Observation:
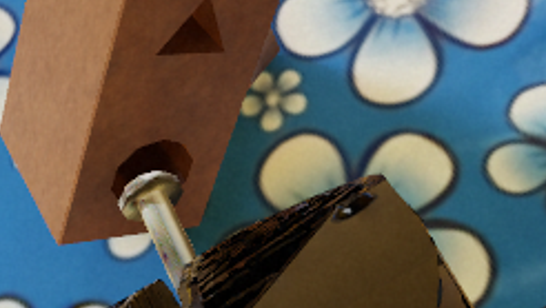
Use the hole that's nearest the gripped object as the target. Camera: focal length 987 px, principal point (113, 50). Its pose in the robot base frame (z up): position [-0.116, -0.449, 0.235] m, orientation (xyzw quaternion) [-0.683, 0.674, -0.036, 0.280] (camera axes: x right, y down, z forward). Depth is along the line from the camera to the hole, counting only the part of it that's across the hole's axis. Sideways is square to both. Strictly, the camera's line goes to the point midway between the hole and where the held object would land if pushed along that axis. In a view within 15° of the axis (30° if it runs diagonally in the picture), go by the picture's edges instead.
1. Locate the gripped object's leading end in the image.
(145, 185)
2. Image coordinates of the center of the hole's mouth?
(152, 174)
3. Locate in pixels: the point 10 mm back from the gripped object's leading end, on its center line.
(166, 231)
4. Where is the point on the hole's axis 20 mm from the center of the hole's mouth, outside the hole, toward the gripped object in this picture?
(203, 249)
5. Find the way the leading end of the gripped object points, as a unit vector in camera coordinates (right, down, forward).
[-0.34, -0.68, 0.65]
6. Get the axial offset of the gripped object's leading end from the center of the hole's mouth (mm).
7
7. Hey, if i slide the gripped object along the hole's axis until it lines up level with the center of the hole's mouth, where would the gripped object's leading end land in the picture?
(129, 161)
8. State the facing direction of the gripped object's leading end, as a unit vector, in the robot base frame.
[0.86, 0.49, -0.14]
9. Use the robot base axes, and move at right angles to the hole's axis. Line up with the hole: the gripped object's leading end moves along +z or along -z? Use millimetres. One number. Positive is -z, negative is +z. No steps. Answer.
7
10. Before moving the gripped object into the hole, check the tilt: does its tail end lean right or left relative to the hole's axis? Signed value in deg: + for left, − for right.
7
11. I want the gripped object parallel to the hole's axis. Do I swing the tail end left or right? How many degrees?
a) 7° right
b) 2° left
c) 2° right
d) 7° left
a
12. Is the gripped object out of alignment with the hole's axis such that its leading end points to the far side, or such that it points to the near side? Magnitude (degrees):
7° to the near side
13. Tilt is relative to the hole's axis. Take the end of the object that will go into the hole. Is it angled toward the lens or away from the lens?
Toward the lens
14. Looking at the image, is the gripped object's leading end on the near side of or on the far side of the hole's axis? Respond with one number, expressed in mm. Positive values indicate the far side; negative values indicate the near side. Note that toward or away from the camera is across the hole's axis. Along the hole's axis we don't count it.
-7
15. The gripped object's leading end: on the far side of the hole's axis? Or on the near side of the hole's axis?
near side
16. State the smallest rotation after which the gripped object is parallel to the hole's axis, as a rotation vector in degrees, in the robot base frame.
[-2, 6, 7]
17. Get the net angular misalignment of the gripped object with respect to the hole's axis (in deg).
10
